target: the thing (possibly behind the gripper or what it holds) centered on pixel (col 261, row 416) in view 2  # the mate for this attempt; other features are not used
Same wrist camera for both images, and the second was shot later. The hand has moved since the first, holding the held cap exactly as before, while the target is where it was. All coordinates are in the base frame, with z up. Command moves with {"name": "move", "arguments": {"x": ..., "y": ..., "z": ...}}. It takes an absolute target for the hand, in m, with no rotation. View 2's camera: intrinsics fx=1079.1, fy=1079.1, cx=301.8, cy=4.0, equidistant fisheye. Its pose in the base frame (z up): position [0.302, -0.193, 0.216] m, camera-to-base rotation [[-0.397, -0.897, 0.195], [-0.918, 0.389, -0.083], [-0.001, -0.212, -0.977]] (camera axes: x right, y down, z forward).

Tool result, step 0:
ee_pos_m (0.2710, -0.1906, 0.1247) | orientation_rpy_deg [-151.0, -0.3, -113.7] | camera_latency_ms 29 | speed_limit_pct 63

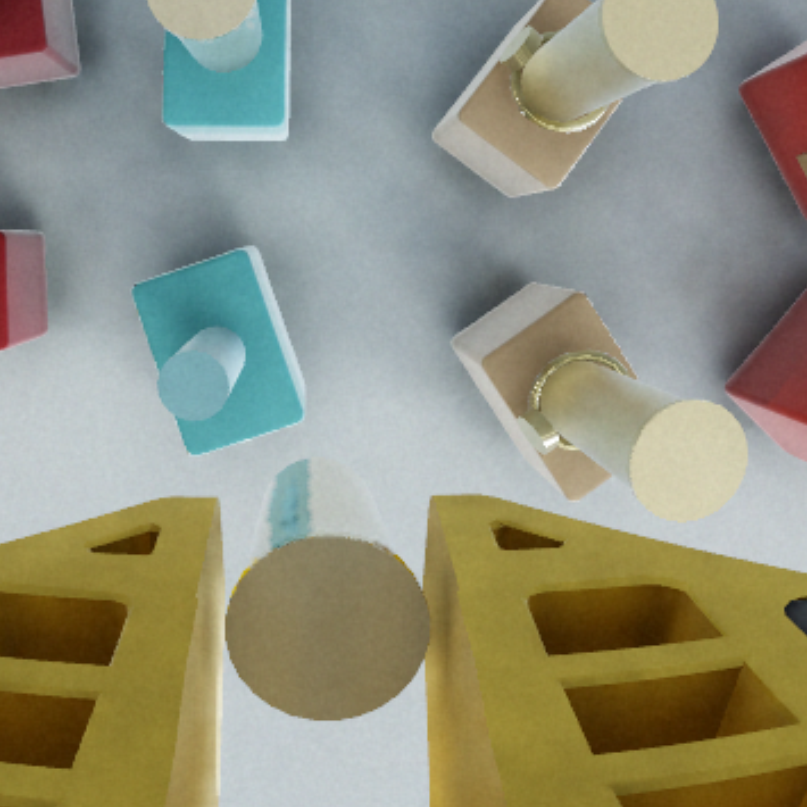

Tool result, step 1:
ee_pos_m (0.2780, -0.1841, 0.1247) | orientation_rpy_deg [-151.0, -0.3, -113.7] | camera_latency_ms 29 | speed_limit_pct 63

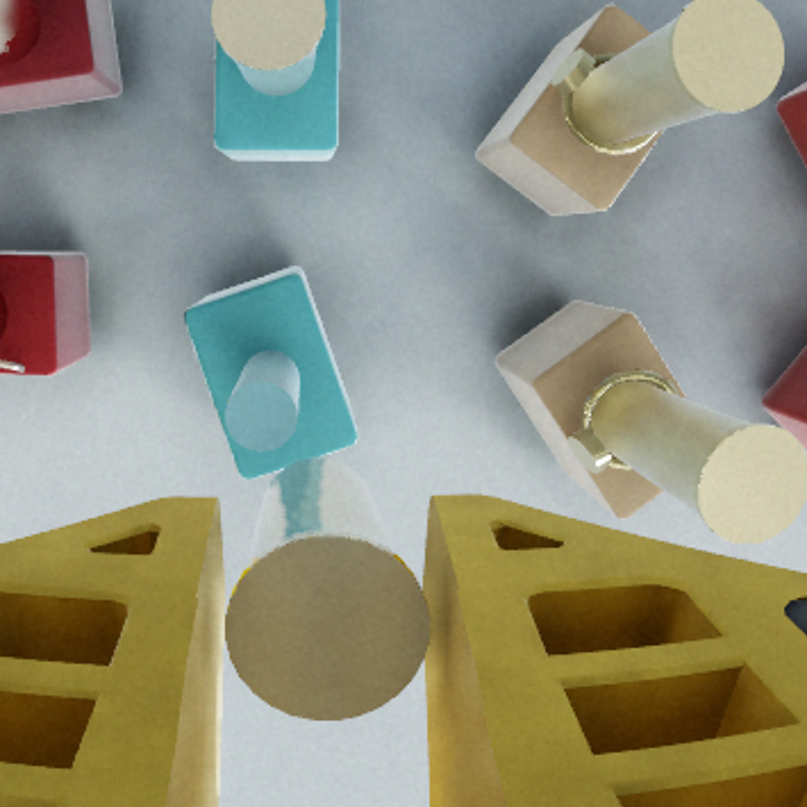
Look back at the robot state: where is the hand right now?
(0.2780, -0.1841, 0.1247)
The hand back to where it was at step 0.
{"name": "move", "arguments": {"x": 0.2710, "y": -0.1906, "z": 0.1247}}
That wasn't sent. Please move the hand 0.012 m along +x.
{"name": "move", "arguments": {"x": 0.2900, "y": -0.1841, "z": 0.1247}}
